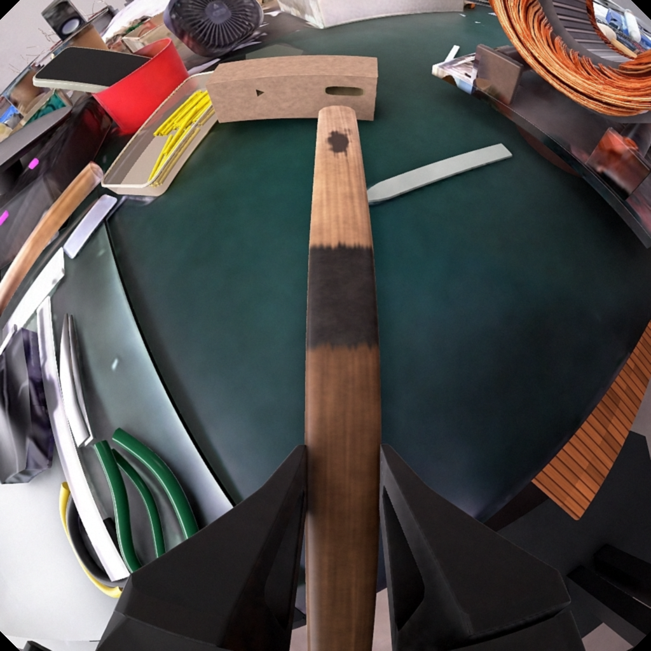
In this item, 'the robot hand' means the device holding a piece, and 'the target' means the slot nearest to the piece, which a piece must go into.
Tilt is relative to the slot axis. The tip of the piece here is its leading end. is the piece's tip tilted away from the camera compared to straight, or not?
yes
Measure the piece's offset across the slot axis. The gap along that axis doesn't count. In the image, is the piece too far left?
Yes
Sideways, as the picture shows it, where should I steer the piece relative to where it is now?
Further right
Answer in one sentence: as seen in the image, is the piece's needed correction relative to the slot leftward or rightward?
Its needed correction is rightward.
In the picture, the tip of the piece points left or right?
left
